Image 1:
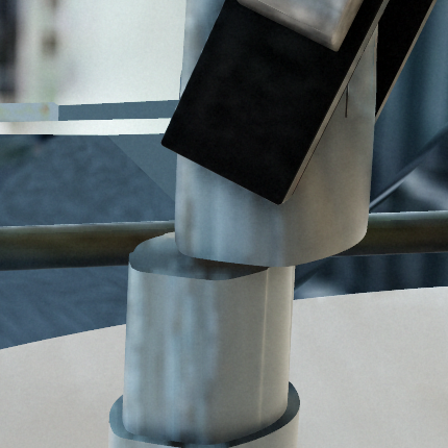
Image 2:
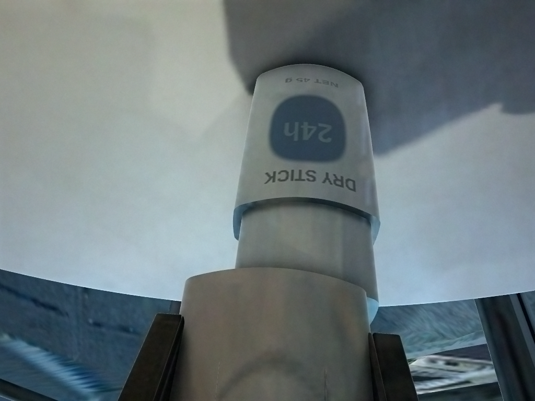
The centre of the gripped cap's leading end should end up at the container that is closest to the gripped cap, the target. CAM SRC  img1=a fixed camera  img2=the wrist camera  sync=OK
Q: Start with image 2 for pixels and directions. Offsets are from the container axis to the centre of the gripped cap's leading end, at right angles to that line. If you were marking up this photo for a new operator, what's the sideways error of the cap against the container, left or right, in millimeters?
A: Left, 7.6 mm

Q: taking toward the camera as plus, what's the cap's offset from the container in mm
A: +7.9 mm

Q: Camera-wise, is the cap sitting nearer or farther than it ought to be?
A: nearer

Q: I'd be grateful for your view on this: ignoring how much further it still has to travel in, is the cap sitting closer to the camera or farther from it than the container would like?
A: closer
